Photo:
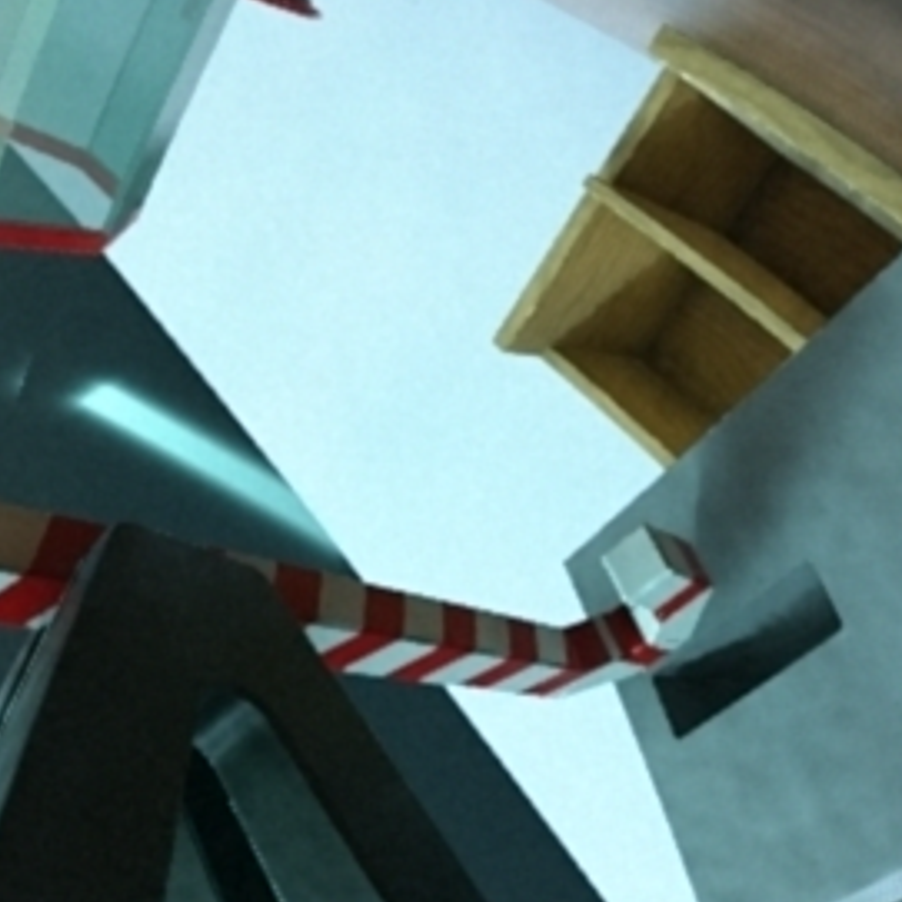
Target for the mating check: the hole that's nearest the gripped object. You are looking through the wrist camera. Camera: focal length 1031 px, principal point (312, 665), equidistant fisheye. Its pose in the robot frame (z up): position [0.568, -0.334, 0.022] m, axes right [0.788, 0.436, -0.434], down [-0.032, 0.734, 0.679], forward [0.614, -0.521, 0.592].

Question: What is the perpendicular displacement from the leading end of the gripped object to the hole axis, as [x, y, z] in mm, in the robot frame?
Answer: [-0.9, 7.8, -5.1]
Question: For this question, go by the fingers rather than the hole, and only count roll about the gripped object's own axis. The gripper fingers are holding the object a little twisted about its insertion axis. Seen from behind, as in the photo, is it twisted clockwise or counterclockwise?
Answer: Counterclockwise
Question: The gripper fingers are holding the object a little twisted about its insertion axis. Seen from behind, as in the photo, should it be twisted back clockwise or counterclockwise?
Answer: Clockwise
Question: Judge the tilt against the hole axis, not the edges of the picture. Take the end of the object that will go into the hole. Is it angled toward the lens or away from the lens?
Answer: Away from the lens
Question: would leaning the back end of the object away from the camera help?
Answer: yes
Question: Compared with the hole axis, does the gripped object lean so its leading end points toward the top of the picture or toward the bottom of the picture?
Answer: Down
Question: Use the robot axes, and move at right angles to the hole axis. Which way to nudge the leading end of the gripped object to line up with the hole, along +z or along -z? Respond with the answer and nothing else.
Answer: -z
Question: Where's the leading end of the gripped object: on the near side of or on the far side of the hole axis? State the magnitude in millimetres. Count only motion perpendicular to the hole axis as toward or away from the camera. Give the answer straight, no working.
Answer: Far side, 9.3 mm
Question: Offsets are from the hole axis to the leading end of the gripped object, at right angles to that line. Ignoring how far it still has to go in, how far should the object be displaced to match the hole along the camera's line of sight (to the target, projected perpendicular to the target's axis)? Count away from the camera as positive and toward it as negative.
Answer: -9.3 mm
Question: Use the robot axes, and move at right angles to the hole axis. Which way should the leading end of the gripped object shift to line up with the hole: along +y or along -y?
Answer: +y
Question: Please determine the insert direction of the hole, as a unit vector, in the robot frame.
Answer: [0.99, 0.12, 0.00]
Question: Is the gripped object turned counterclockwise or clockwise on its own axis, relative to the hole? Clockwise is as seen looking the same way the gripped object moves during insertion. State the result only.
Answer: Counterclockwise
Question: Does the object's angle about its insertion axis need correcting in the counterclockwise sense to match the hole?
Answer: No.
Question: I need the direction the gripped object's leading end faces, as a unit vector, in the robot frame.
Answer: [0.99, 0.04, 0.15]
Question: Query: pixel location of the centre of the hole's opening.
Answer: (741, 653)
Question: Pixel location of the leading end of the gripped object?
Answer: (656, 632)
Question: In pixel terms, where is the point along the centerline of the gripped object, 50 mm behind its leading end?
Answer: (375, 560)
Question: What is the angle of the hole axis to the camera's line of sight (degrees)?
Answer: 33 degrees
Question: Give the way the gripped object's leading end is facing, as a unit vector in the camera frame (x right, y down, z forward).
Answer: [0.73, 0.10, 0.67]
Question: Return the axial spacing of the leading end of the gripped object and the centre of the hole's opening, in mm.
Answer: 5.7 mm
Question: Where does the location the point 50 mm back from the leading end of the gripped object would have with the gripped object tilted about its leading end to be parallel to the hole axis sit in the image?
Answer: (317, 592)
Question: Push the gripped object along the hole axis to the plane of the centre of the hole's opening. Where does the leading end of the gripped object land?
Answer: (683, 636)
